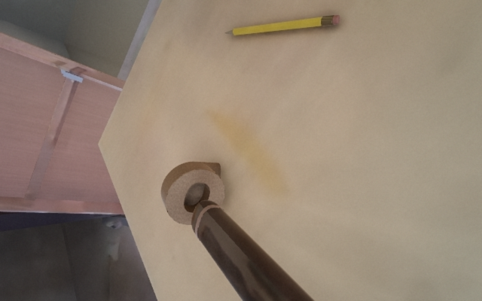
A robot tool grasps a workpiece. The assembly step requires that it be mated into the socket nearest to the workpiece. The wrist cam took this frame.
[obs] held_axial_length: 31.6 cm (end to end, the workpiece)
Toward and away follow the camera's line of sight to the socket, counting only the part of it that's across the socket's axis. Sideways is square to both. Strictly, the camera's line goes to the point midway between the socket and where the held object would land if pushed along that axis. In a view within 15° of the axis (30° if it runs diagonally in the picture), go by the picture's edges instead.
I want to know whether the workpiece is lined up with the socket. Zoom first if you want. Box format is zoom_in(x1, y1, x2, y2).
zoom_in(80, 91, 290, 301)
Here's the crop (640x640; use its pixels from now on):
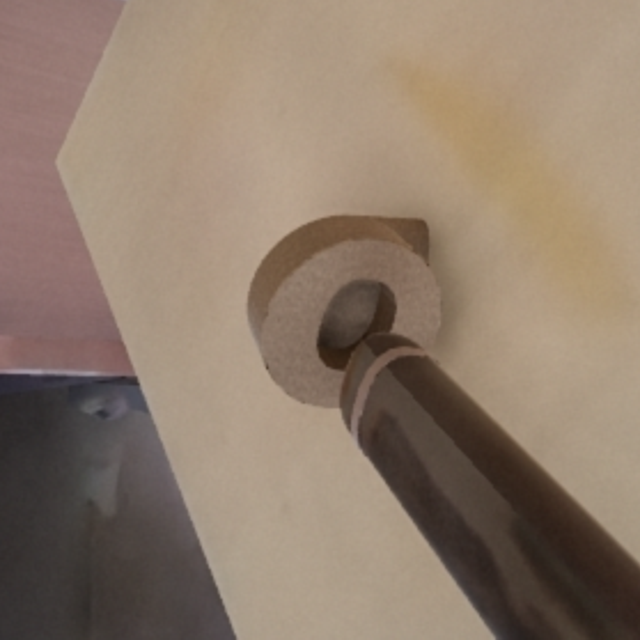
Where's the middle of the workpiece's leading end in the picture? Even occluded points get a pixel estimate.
(374, 376)
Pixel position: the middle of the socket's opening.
(357, 325)
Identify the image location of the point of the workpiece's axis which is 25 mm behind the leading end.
(410, 418)
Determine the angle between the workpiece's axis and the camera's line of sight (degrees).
37
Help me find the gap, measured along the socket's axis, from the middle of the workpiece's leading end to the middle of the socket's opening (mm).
25.9
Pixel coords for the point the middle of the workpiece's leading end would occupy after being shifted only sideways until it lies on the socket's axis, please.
(385, 365)
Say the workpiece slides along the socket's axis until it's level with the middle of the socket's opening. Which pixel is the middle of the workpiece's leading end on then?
(347, 335)
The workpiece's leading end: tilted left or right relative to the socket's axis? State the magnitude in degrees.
4° left
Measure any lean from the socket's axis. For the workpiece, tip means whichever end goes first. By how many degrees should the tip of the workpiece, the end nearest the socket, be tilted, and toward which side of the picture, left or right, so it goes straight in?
4° to the right
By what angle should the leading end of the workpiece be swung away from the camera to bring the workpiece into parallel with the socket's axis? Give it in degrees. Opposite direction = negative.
-1
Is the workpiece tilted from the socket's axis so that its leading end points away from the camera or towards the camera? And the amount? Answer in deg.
1° away
